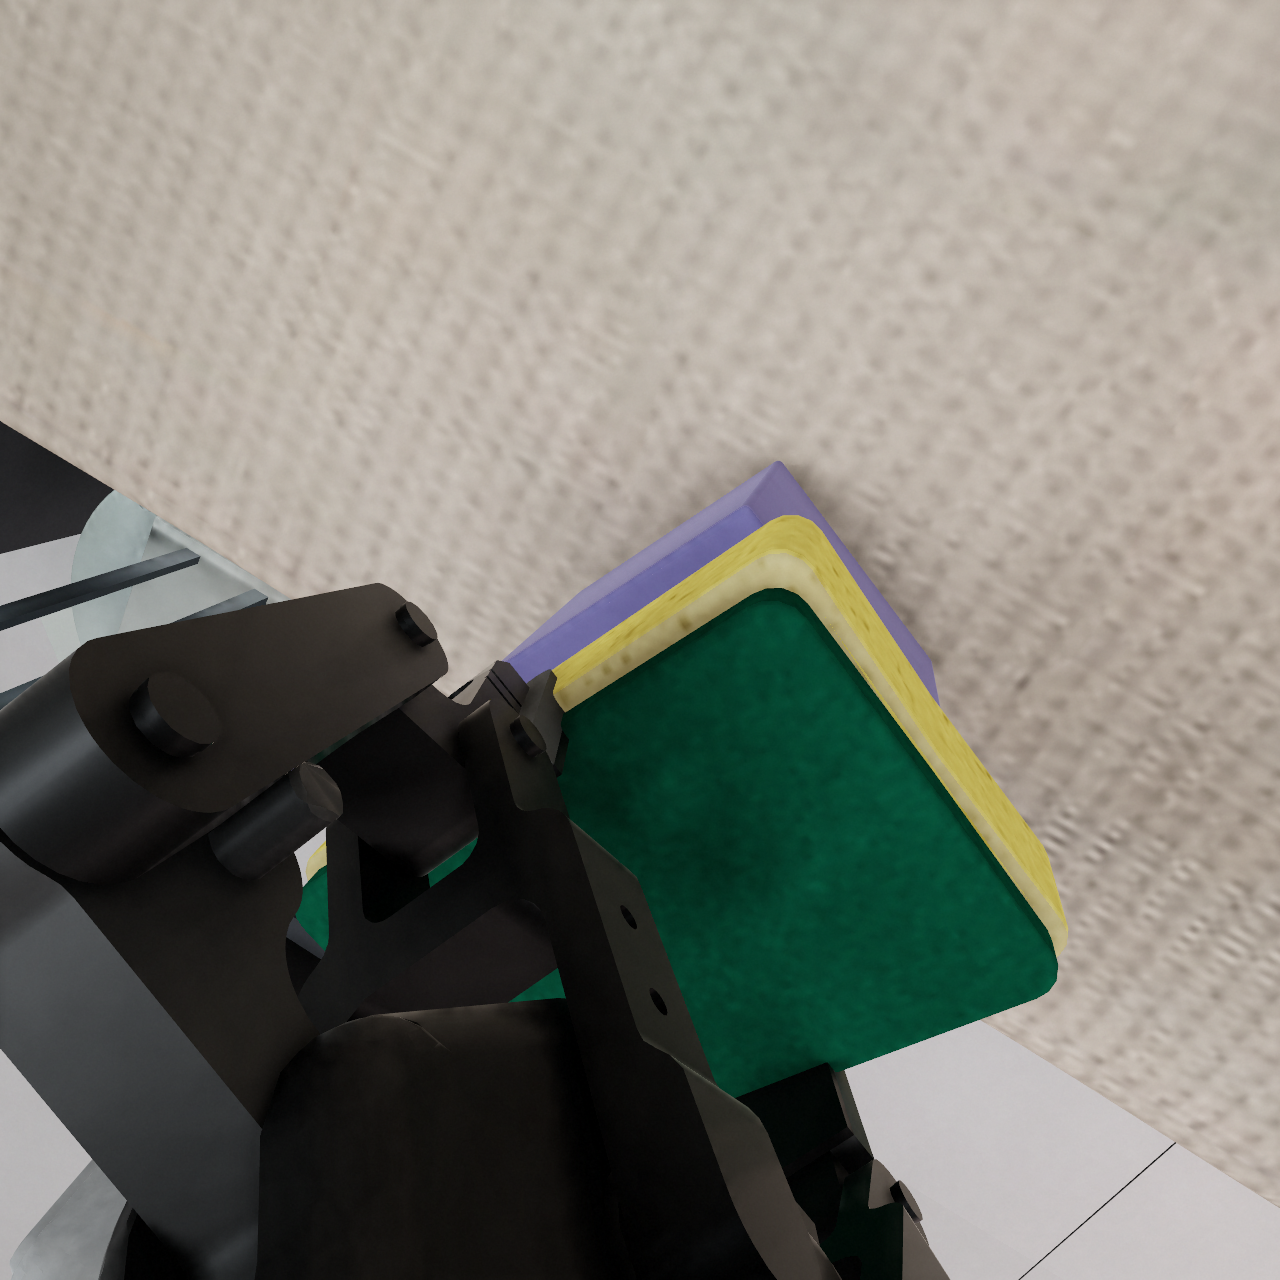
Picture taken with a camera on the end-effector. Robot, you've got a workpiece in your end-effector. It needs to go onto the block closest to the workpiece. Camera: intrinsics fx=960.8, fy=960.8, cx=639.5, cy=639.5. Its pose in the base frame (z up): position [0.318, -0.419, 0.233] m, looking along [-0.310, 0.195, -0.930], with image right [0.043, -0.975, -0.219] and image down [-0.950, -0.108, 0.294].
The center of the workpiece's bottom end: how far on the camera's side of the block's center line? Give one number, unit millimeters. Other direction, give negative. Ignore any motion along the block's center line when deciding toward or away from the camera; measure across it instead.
-4.4
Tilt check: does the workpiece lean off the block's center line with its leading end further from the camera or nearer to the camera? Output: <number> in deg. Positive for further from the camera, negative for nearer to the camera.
-4
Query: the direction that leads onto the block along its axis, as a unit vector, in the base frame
[0.00, 0.00, -1.00]
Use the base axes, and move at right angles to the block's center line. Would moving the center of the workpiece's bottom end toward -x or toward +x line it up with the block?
+x
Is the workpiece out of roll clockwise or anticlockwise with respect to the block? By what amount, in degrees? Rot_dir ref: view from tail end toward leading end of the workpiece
Anticlockwise, 1°
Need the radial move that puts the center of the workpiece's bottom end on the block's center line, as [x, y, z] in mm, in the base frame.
[4.5, -0.2, 0.0]
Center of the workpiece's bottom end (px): [674, 829]
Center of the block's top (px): [709, 727]
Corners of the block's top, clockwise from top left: [480, 678], [757, 489], [956, 782], [667, 929]
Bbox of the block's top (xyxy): [480, 489, 956, 929]
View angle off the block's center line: 24°
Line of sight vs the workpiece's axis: 35°
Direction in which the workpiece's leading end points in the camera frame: [0.22, -0.37, 0.90]
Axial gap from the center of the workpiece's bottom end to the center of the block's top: 36.9 mm
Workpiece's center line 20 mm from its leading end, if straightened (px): [650, 890]
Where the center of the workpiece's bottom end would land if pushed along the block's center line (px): [706, 746]
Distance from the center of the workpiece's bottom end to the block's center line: 4.5 mm
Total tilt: 4°
